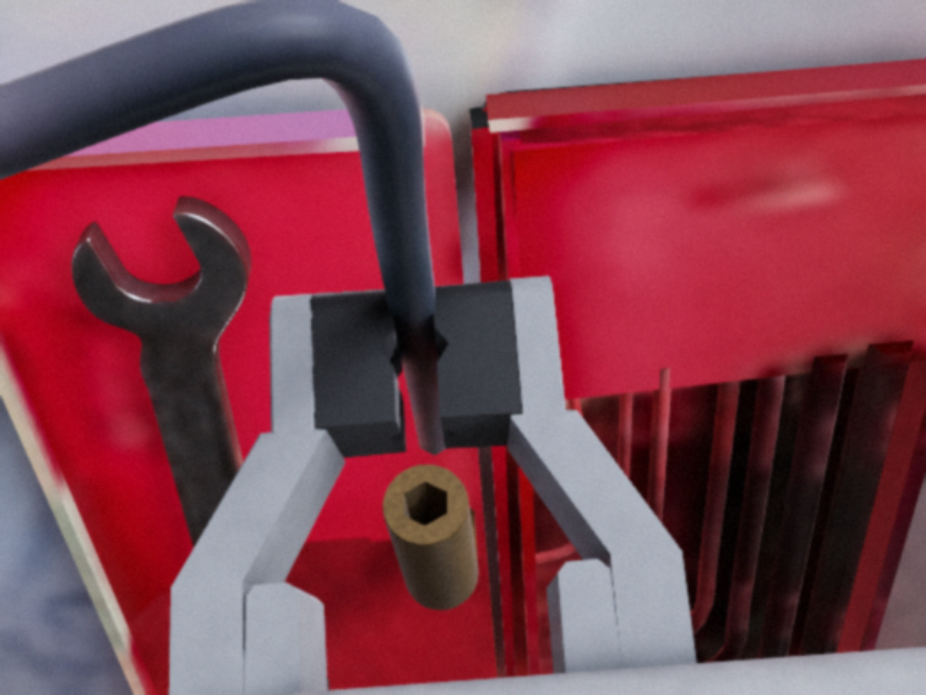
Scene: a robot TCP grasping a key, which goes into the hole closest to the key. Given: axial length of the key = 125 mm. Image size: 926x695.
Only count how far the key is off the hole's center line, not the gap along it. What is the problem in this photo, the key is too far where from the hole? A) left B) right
B
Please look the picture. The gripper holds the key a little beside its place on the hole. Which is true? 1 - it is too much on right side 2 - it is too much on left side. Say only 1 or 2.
1
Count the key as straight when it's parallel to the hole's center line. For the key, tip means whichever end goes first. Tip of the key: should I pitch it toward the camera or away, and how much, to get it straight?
Toward, 11°
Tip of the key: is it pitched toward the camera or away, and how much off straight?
Away, 11°
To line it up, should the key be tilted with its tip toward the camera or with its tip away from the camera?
Tilt it 11° with its tip toward the camera.
